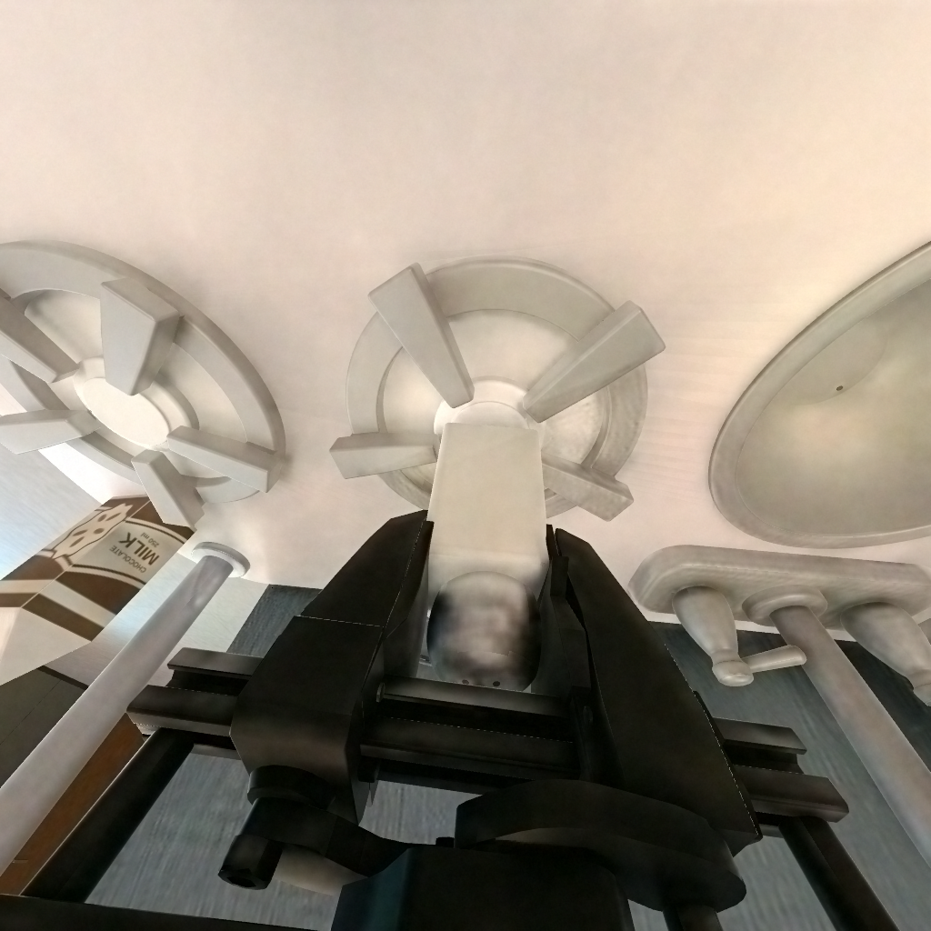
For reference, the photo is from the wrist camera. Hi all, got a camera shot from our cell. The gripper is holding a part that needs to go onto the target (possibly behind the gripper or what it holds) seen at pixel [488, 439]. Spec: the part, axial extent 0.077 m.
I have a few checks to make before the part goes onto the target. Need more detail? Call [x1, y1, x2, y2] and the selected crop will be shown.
[270, 320, 740, 790]
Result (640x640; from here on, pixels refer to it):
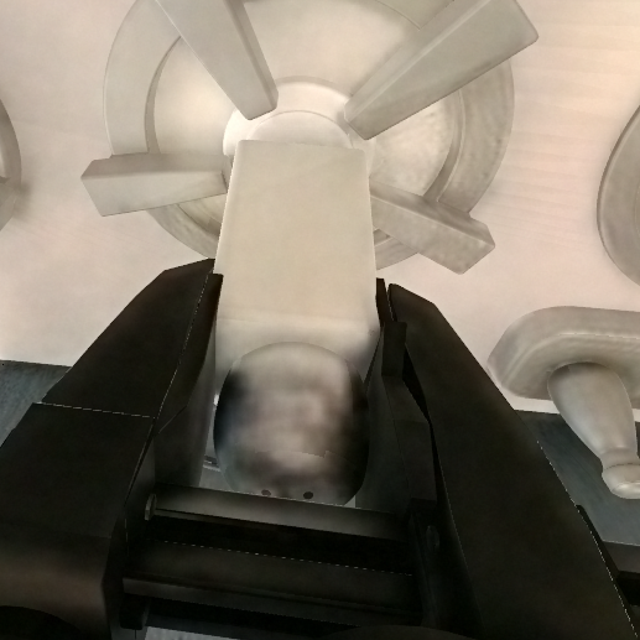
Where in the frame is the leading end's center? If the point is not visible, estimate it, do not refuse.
(295,196)
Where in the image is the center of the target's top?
(297,162)
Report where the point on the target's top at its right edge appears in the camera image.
(354,165)
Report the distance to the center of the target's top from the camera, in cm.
13.9 cm
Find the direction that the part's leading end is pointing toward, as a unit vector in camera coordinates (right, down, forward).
[0.09, -0.58, 0.81]
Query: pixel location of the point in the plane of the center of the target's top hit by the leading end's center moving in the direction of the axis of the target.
(298,161)
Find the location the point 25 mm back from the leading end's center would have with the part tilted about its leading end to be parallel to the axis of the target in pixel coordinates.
(292,260)
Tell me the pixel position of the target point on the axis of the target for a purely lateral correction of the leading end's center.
(295,198)
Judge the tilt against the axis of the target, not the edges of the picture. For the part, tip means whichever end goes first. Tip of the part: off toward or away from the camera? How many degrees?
Away, 4°
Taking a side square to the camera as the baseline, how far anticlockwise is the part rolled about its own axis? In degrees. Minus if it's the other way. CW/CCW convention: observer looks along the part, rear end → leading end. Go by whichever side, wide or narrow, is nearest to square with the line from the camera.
-3
